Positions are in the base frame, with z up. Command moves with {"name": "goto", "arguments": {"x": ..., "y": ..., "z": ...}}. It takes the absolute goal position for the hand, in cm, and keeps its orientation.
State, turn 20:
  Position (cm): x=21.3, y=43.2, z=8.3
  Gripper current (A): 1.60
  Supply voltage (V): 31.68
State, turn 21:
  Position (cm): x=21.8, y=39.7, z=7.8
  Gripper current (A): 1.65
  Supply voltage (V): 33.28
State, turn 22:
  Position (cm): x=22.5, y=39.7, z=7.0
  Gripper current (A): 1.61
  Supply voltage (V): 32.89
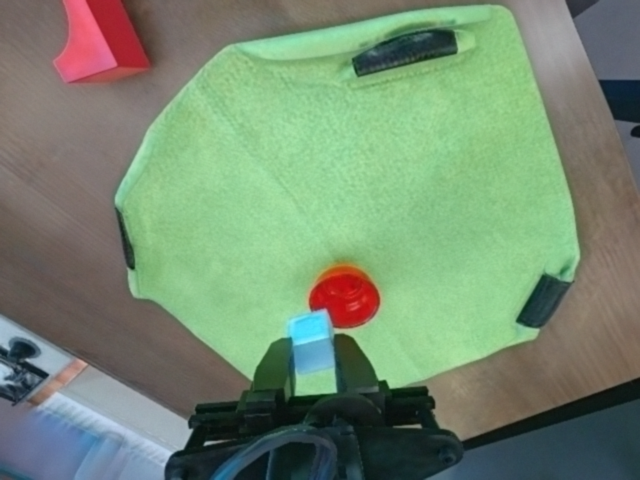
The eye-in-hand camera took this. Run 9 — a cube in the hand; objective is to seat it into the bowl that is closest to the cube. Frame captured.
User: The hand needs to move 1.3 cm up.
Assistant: {"name": "goto", "arguments": {"x": 22.5, "y": 39.7, "z": 8.3}}

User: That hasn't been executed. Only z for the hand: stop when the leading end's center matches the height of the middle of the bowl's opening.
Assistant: {"name": "goto", "arguments": {"x": 22.5, "y": 39.7, "z": 5.1}}

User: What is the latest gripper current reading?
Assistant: 1.61 A
